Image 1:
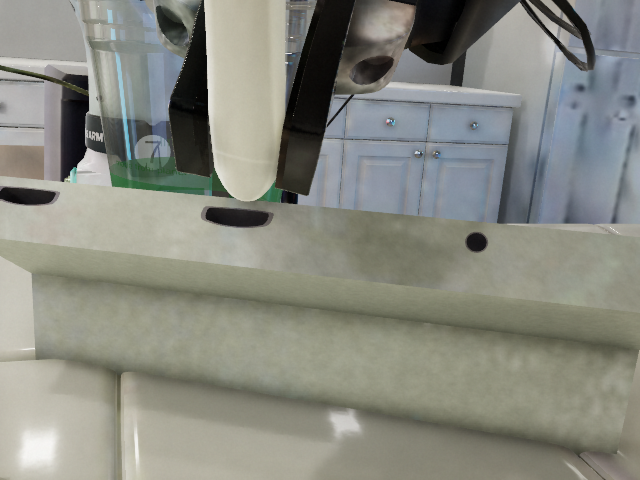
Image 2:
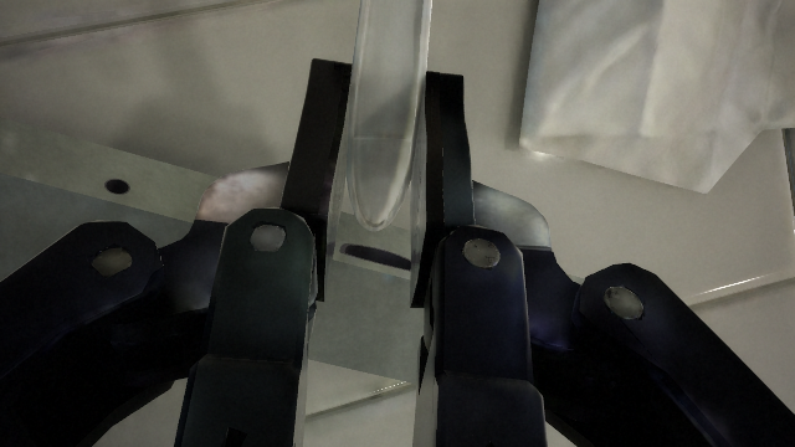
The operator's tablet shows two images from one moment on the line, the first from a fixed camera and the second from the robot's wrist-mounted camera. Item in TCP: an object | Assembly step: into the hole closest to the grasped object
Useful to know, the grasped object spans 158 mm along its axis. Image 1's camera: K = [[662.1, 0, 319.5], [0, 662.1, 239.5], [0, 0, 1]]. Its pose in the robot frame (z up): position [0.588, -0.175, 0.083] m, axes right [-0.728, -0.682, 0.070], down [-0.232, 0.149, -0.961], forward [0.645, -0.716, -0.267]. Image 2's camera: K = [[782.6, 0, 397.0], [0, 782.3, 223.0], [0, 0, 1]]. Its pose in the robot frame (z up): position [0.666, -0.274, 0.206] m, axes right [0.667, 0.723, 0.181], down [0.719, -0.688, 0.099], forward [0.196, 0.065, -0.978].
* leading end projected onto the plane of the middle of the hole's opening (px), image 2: [361, 257]
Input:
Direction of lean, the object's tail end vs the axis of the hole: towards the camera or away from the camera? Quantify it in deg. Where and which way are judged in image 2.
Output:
towards, 5.3 degrees
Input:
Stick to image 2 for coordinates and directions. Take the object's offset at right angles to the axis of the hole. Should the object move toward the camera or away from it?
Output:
away
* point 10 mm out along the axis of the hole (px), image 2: [395, 221]
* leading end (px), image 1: [245, 198]
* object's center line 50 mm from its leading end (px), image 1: [245, 63]
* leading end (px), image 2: [373, 228]
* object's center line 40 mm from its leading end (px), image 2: [392, 49]
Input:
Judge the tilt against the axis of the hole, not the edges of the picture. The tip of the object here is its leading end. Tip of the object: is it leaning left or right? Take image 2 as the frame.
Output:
Right.
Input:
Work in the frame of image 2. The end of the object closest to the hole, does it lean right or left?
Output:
It leans right.
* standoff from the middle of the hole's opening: 8 mm
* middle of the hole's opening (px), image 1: [236, 217]
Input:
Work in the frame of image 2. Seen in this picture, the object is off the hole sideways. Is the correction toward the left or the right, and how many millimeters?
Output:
Toward the right, 3 mm
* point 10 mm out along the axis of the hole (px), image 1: [224, 200]
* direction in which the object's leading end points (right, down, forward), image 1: [-0.11, 0.34, 0.94]
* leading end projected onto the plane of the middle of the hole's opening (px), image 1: [254, 212]
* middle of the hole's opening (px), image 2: [379, 256]
